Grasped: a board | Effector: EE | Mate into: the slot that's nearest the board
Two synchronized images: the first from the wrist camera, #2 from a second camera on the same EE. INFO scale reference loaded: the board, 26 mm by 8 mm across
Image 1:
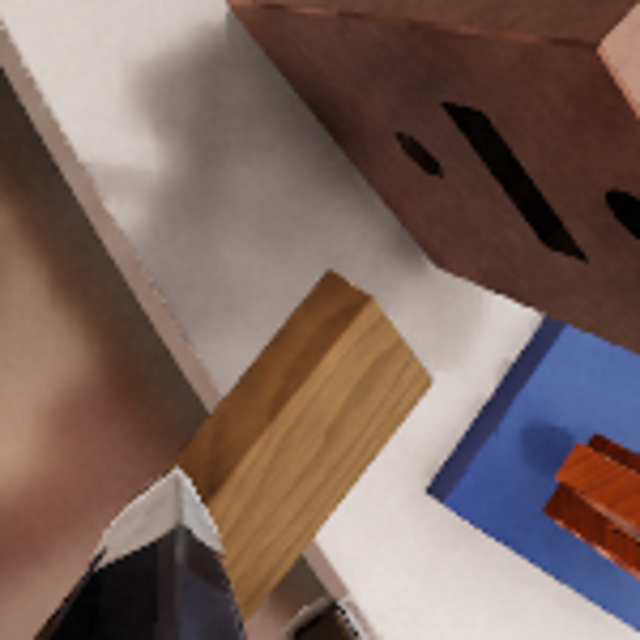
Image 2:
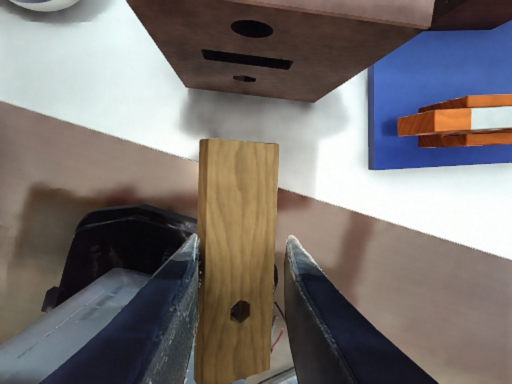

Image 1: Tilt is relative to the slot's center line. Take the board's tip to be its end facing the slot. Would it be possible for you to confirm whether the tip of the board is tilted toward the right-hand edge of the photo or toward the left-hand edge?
It is tilted toward the left-hand edge.
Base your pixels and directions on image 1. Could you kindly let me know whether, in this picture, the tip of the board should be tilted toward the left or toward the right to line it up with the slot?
The tip should be tilted toward the right.
